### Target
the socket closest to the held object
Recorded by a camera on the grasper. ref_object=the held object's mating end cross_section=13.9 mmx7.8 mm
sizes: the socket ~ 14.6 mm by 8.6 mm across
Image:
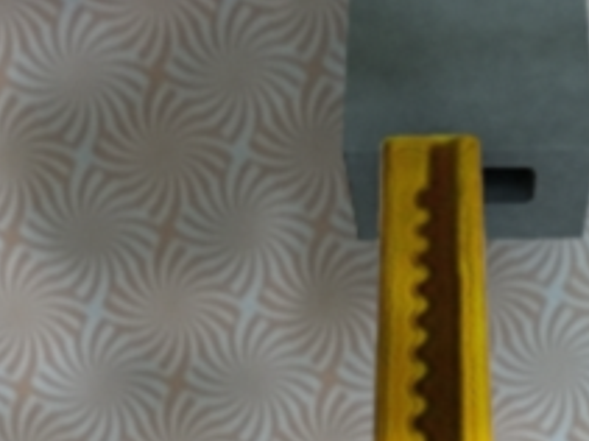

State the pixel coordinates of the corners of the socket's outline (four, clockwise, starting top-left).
[440, 168], [536, 167], [533, 202], [442, 203]
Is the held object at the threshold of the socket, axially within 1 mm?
No
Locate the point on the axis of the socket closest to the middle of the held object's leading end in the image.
[488, 205]
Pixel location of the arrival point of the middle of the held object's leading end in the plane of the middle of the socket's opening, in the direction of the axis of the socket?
[431, 132]
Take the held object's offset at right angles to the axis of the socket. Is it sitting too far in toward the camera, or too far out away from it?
Too far in toward the camera
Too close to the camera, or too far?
Too close.
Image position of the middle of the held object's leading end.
[431, 152]
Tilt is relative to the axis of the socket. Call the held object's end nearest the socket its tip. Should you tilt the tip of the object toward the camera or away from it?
toward
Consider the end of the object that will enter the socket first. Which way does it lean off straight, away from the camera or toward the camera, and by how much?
Away from the camera, 7°
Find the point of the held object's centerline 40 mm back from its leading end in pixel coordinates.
[432, 382]
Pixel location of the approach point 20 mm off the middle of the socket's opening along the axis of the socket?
[491, 294]
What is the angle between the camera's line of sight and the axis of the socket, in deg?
51°
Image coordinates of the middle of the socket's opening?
[488, 186]
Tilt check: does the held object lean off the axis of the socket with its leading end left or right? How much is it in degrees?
Left, 1°
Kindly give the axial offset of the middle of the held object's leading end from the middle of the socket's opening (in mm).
3.7 mm
